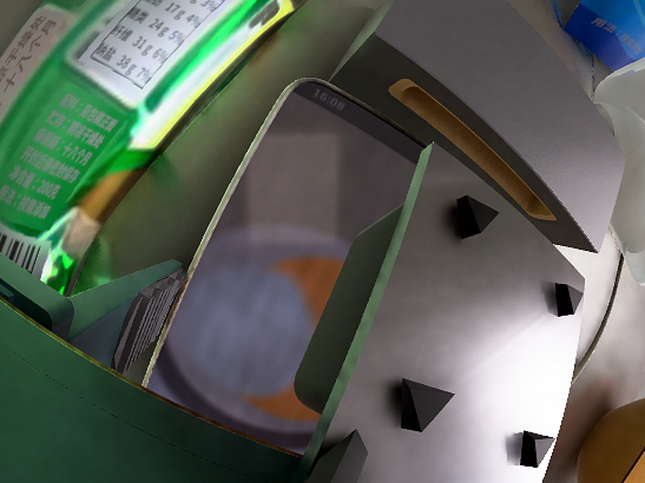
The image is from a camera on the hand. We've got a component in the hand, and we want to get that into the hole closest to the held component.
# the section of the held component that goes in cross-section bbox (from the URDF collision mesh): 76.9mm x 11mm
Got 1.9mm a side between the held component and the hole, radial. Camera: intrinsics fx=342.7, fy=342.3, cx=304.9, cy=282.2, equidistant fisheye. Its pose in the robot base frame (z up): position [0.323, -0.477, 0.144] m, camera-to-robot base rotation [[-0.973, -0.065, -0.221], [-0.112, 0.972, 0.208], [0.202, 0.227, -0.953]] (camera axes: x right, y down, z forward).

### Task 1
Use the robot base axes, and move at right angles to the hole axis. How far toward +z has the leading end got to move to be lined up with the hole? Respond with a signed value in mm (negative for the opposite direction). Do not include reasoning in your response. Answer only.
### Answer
1.5
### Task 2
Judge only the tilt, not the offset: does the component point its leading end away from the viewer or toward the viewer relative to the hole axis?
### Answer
toward
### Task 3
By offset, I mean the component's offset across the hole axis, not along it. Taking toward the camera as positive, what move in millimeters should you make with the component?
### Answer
-14.3 mm
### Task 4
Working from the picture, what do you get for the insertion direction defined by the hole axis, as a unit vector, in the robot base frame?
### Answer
[-0.39, -0.92, 0.00]
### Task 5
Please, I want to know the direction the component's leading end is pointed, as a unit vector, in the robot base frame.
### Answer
[-0.37, -0.92, 0.11]
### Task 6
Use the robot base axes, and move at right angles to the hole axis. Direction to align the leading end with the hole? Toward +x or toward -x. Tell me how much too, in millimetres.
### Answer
-x, 32.4 mm
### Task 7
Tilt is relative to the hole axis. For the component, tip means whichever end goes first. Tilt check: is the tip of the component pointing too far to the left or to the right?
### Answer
right
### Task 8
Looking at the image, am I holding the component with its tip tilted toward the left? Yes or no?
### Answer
No
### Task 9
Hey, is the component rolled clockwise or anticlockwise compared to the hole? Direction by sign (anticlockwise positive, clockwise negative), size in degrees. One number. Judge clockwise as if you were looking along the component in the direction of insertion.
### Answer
6
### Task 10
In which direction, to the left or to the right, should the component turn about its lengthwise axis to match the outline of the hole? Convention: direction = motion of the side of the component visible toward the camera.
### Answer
right
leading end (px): [398, 127]
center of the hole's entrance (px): [484, 157]
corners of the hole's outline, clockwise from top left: [394, 96], [414, 84], [553, 216], [528, 213]
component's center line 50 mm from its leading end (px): [325, 254]
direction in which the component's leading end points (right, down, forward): [0.49, -0.84, -0.22]
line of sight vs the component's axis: 72 degrees
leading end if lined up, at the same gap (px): [472, 184]
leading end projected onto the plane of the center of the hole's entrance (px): [413, 100]
